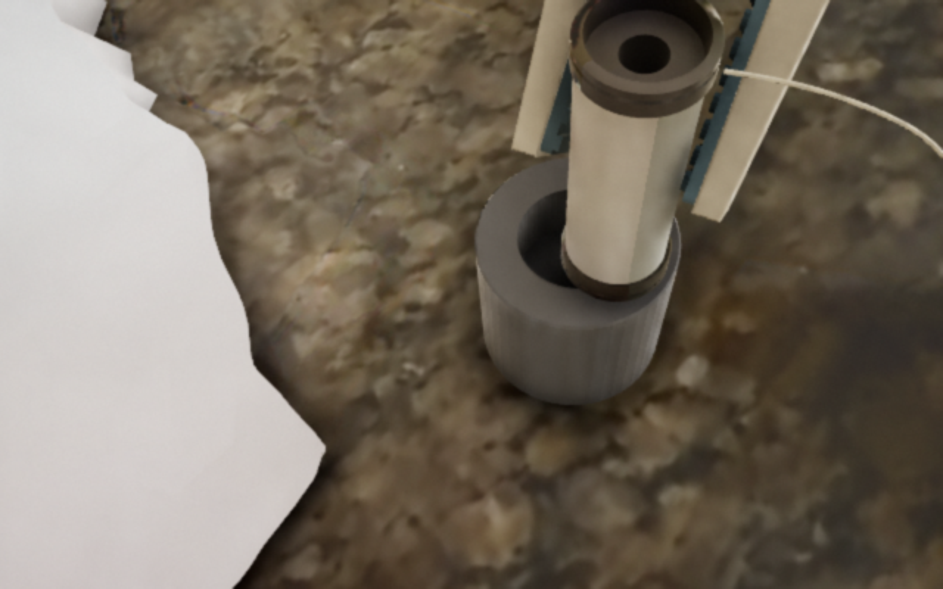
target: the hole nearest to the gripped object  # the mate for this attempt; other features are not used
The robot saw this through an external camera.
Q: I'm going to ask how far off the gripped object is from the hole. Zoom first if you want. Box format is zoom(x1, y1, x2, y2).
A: zoom(440, 0, 910, 470)
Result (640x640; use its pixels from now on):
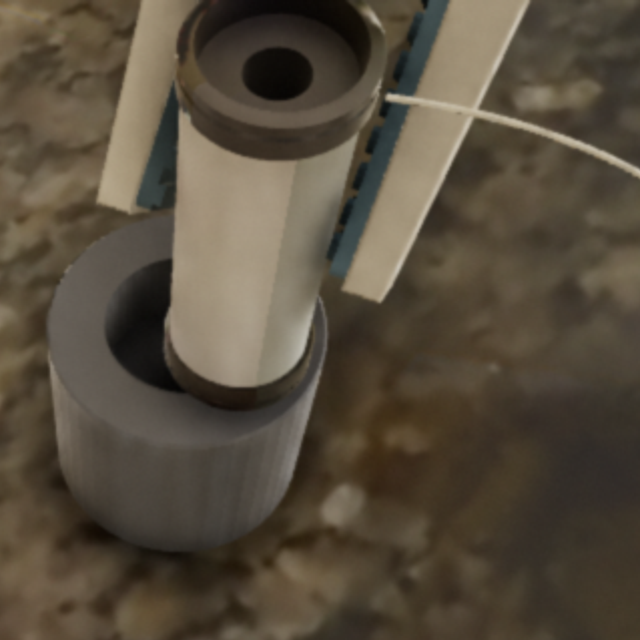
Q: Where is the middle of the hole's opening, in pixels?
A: (185, 323)
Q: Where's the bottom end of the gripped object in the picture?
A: (236, 350)
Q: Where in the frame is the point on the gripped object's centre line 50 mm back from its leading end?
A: (274, 105)
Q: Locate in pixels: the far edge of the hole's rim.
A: (194, 257)
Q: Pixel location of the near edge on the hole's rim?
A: (176, 393)
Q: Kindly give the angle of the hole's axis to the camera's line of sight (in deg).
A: 34°
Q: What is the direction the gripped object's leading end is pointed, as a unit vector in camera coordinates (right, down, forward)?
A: [0.07, 0.46, 0.88]
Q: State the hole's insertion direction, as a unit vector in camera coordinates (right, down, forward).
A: [0.06, 0.50, 0.87]
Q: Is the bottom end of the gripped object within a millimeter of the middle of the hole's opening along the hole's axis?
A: Yes
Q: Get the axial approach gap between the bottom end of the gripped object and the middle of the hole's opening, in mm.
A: 0.3 mm
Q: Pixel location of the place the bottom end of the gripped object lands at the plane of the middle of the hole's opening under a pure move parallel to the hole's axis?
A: (236, 351)
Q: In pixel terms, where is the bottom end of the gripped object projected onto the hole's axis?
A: (185, 322)
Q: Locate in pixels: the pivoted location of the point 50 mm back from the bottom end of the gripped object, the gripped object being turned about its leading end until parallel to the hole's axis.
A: (275, 92)
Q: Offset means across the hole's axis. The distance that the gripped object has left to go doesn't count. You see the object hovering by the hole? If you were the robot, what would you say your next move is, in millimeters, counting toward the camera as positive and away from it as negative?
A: -3.8 mm
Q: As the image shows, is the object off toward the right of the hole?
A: Yes
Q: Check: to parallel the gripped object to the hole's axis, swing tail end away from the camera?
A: Yes
